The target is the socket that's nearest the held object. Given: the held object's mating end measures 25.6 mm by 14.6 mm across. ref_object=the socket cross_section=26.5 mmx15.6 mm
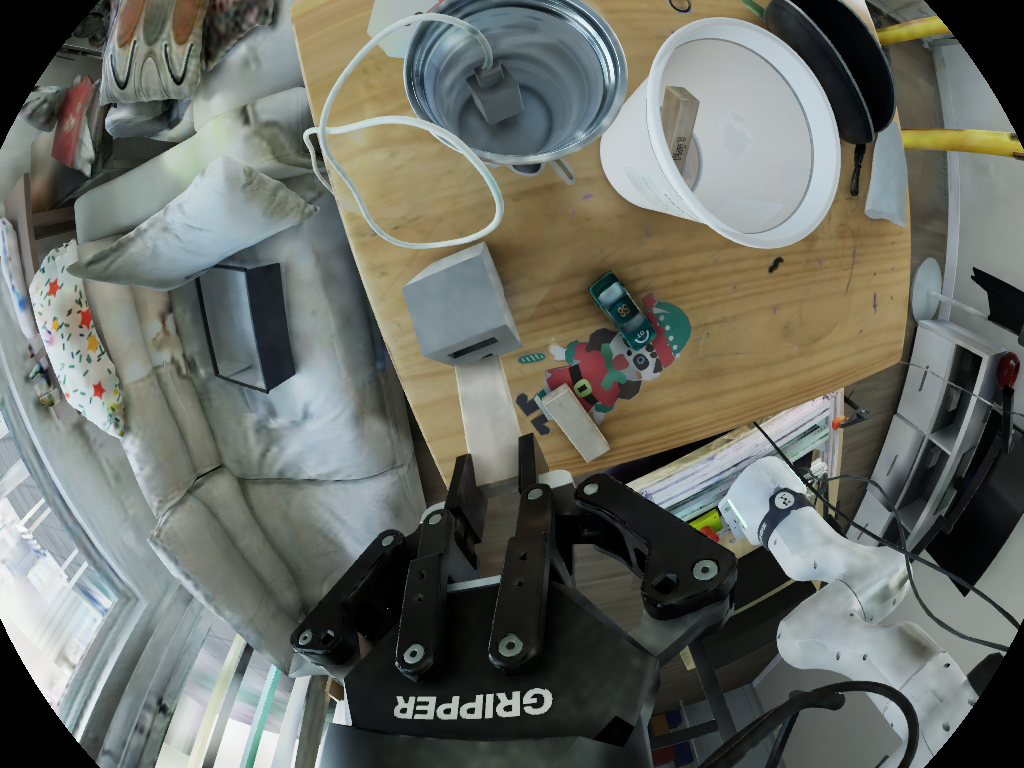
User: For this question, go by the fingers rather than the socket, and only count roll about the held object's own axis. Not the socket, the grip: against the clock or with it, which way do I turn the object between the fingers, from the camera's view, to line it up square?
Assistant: against

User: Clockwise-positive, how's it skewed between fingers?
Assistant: +11°

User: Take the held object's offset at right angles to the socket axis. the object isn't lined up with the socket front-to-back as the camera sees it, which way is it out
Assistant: back, away from the camera

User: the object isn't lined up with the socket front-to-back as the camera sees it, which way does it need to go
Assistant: forward, toward the camera

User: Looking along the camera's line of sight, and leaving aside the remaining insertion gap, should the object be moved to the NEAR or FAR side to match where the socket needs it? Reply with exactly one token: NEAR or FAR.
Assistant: NEAR

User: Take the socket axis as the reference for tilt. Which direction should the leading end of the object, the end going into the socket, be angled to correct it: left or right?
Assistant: left

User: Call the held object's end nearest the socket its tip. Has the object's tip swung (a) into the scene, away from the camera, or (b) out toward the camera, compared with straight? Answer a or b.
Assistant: a

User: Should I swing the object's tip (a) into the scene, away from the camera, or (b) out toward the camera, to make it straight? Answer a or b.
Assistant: b

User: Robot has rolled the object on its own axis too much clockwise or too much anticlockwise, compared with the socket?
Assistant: clockwise

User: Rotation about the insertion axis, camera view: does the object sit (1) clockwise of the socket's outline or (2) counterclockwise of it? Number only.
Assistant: 1

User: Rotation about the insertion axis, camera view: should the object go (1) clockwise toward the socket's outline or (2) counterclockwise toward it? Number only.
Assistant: 2
